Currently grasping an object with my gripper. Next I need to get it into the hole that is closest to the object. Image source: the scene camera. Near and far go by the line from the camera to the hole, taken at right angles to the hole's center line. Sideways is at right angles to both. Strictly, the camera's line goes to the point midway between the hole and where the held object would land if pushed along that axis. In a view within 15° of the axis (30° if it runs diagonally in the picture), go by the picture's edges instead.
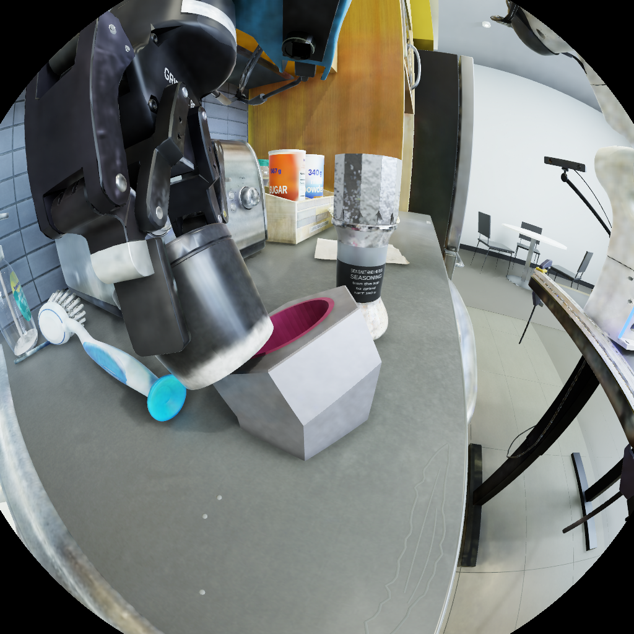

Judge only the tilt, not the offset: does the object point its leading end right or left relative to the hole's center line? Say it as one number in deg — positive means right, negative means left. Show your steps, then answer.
Leading end at (228, 355)
50 mm back along its center line: (170, 261)
If it were straight, that would be at (174, 258)
The difference has a component of 5.1 px left
At about 2.23 px/mm, that's 5.1 / 2.23 = 2.3 mm
Its rear end leans asin(2.3 / 50) = 3° that way, so its leading end points right
Answer: 3
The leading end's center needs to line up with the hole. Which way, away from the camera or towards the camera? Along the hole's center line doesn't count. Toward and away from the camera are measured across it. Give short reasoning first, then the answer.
Leading end at (228, 355), hole at (280, 325)
Gap along the axis ≈ 6.1 mm
Pushed straight in, it lands at (235, 365)
Its miss has a component of 11.5 px towards the camera
Scale that way ≈ 0.58 px/mm
Offset = 11.5 / 0.58 = 19.8 mm
Answer: away
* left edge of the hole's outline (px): (235, 352)
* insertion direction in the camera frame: [0.42, 0.86, 0.31]
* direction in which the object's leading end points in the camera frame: [0.46, 0.83, 0.30]
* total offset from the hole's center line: 36.3 mm
